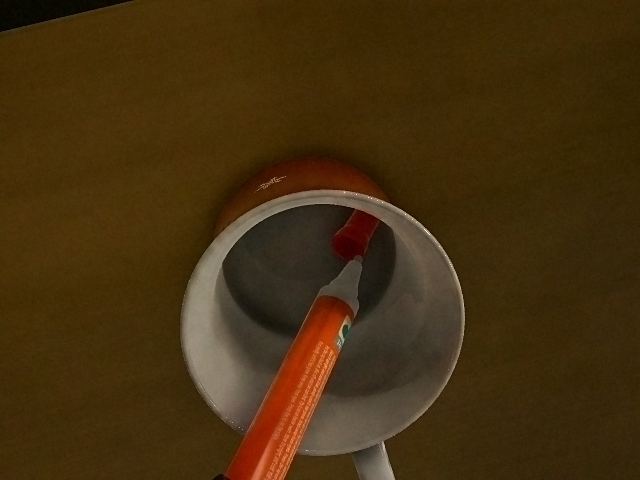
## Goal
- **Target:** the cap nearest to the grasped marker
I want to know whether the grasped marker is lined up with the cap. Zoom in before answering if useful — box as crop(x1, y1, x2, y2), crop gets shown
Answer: crop(320, 210, 430, 320)
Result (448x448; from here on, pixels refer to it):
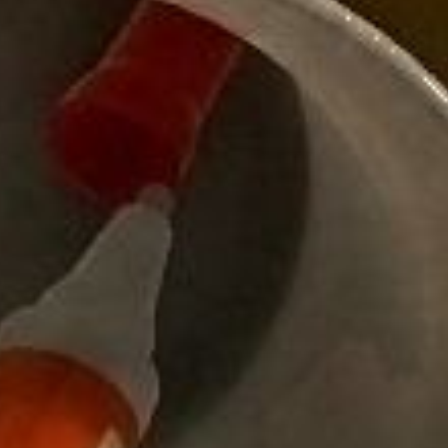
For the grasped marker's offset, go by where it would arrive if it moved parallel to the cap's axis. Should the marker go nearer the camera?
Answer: No
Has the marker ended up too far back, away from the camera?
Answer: No
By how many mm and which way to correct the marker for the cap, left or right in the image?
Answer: 6 mm left
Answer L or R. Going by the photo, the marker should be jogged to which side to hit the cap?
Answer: L
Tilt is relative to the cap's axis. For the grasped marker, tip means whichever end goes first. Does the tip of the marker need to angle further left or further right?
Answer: Further right
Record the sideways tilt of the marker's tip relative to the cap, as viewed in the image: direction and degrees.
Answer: Left, 4°
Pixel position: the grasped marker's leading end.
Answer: x=159, y=192
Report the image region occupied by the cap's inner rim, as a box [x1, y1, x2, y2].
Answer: [57, 107, 168, 200]
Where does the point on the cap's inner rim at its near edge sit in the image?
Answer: x=133, y=118
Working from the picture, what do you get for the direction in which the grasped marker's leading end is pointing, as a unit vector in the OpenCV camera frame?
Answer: [0.37, -0.64, 0.67]
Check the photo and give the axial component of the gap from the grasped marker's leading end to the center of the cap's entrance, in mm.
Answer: 4 mm
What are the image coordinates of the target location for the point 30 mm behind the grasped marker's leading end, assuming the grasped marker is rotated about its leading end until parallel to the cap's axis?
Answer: x=38, y=399
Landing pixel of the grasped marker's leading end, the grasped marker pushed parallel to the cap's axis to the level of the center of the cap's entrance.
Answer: x=175, y=164
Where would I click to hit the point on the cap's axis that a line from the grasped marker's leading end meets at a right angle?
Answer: x=96, y=181
